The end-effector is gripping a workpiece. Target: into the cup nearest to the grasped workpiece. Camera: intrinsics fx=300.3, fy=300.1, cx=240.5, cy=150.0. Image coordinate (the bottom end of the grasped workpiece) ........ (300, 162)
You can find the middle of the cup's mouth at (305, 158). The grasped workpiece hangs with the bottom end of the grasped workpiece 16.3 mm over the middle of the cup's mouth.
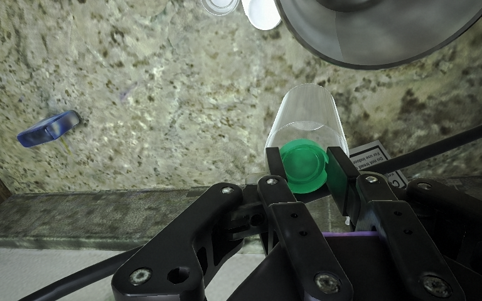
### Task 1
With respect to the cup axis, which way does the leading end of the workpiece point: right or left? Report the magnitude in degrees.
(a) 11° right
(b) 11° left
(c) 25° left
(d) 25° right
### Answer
b

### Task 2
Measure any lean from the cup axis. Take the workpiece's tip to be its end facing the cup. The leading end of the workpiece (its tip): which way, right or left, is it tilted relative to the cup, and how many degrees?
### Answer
Left, 11°

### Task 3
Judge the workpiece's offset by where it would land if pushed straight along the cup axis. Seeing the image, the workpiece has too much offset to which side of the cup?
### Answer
The left

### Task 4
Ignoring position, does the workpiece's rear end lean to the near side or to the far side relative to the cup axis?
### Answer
Near side

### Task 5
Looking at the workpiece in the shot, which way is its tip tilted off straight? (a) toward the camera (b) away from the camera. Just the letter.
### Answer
b

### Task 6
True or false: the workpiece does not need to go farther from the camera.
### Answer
False

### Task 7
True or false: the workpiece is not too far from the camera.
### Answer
True
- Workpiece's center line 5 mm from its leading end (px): (301, 166)
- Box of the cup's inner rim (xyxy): [266, 122, 346, 189]
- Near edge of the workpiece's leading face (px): (300, 138)
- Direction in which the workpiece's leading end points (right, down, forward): [0.01, -0.38, 0.92]
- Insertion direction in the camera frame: [0.20, -0.53, 0.82]
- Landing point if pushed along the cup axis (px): (301, 147)
